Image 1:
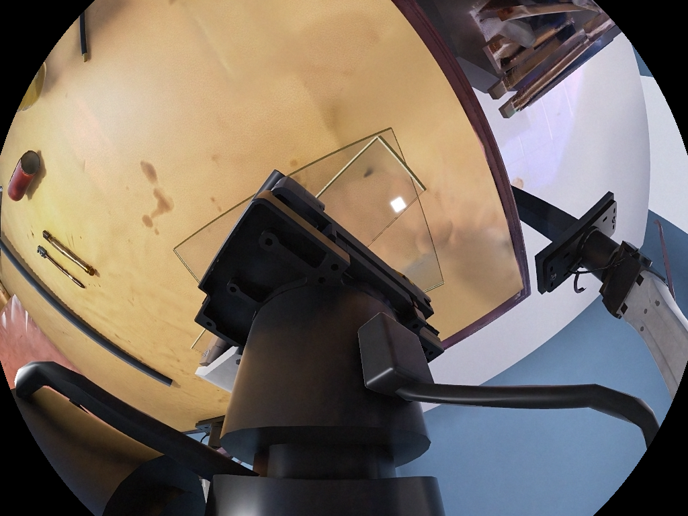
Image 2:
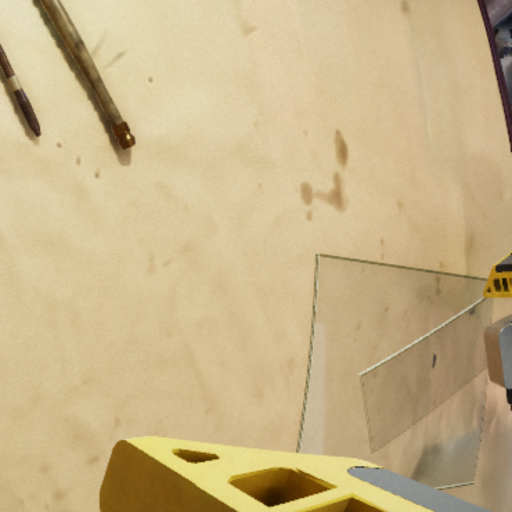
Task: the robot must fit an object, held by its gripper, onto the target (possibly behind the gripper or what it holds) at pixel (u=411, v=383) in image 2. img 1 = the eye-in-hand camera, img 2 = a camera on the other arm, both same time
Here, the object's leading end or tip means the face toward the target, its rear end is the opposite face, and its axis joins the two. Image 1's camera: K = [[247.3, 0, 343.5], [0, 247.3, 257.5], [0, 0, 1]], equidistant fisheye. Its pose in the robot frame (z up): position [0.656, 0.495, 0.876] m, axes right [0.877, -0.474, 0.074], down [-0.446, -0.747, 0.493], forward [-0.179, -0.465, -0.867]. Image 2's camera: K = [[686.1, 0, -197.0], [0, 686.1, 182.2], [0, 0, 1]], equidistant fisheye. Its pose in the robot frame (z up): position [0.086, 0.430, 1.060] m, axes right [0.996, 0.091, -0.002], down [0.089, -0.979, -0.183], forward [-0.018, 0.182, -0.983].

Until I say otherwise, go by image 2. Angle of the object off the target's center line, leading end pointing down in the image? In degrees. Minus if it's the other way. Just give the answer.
3
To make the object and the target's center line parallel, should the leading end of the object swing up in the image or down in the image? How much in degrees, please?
3° up
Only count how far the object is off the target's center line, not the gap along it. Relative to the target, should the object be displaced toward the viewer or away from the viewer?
Away from the viewer
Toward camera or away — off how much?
8.3 mm toward the camera.
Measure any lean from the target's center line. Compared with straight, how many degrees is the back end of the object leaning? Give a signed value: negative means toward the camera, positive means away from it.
+2°
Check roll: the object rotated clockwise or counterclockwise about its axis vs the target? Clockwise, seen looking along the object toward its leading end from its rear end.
counterclockwise
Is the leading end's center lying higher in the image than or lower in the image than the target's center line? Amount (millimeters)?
25.9 mm higher
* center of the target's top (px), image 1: x=309, y=268
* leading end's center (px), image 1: x=281, y=287
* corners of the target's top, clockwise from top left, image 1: x=172, y=248, x=391, y=126, x=444, y=283, x=264, y=353
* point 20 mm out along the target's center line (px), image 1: x=308, y=279
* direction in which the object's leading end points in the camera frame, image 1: [-0.09, -0.44, 0.90]
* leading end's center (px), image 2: x=462, y=350
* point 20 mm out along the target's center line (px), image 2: x=428, y=384
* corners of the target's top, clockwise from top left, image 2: x=316, y=252, x=493, y=279, x=473, y=484, x=286, y=508
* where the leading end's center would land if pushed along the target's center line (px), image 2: x=408, y=350
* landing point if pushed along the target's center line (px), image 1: x=290, y=251
